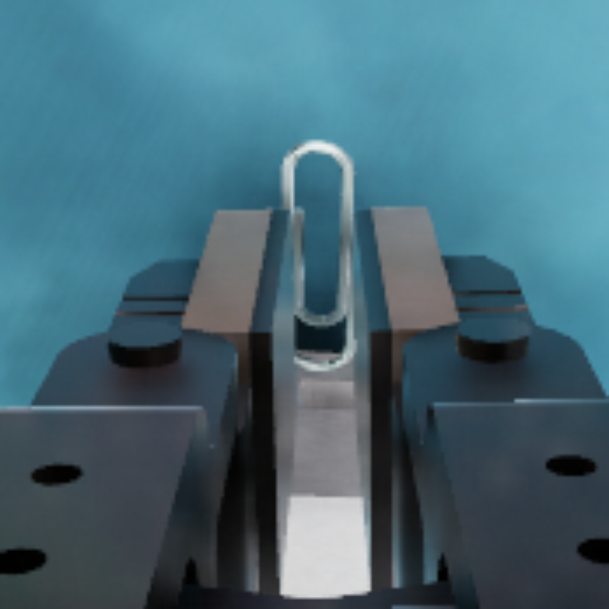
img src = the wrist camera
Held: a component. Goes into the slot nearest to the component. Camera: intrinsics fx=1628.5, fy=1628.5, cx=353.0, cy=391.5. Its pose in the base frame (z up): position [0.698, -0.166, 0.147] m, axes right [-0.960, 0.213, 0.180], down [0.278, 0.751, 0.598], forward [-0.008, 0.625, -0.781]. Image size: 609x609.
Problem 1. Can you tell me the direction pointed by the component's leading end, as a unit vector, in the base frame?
[0.23, 0.96, -0.14]
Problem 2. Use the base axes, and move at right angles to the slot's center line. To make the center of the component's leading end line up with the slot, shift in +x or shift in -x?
-x
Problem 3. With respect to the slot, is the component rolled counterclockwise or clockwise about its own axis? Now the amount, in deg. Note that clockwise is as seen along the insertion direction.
14 deg clockwise
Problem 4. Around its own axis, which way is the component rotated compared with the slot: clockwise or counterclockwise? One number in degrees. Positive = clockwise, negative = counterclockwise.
14
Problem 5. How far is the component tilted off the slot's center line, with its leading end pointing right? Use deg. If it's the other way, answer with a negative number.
13
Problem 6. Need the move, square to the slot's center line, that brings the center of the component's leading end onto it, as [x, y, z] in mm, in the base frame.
[-3.3, 1.7, 0.7]
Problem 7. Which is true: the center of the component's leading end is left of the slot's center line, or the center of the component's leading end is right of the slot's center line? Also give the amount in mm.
3.7 mm left
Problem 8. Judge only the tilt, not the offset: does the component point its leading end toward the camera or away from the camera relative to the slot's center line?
Toward
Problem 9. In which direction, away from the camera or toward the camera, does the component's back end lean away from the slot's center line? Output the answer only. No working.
Away
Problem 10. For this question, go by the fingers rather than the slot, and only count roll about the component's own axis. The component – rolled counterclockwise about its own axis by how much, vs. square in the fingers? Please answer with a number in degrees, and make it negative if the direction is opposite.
-6
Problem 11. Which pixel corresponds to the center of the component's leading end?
[317, 368]
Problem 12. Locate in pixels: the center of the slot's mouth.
[346, 394]
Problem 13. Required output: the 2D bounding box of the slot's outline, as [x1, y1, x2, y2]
[299, 379, 393, 410]
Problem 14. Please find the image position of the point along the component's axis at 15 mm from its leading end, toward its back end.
[321, 254]
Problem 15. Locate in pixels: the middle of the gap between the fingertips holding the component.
[324, 336]
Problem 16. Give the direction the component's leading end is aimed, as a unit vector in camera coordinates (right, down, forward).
[-0.04, 0.71, 0.71]
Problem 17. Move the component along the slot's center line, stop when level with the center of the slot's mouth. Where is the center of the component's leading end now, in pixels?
[310, 386]
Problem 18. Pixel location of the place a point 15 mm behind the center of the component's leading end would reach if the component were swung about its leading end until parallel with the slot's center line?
[353, 272]
